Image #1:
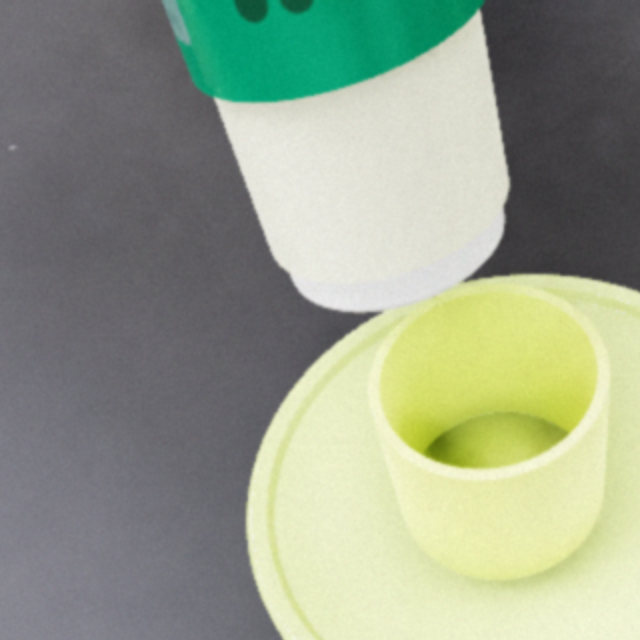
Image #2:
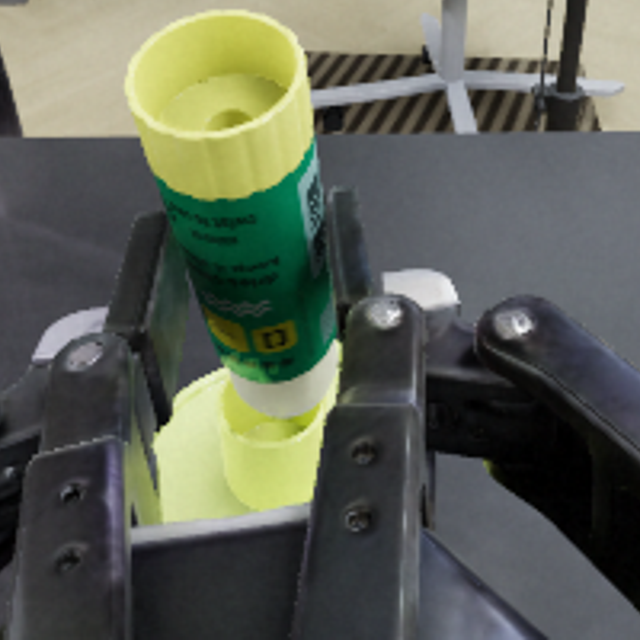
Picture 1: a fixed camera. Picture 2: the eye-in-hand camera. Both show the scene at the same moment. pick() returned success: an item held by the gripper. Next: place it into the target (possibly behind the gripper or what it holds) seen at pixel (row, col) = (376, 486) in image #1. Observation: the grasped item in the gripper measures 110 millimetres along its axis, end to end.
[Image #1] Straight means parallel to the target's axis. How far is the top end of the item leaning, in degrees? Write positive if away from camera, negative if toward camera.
+14.3°
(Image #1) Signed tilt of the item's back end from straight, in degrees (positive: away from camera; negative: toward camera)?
+14.3°
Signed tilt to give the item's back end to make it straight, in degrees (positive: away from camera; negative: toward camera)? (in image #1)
-14.3°
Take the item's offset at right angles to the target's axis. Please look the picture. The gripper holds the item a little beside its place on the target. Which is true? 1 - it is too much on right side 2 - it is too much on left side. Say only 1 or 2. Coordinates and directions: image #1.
2
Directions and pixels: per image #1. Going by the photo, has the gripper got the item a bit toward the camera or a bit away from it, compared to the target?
A bit away from the camera, 5 mm.
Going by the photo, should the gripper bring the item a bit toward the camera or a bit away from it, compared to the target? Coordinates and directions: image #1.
A bit toward the camera, 5 mm.
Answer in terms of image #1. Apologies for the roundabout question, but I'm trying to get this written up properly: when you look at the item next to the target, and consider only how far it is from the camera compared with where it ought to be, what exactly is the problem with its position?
It's too far from the camera
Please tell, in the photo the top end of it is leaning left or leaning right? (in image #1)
left
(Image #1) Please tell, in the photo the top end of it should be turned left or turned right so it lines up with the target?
right
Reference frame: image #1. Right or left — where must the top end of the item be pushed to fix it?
It must be pushed to the right.
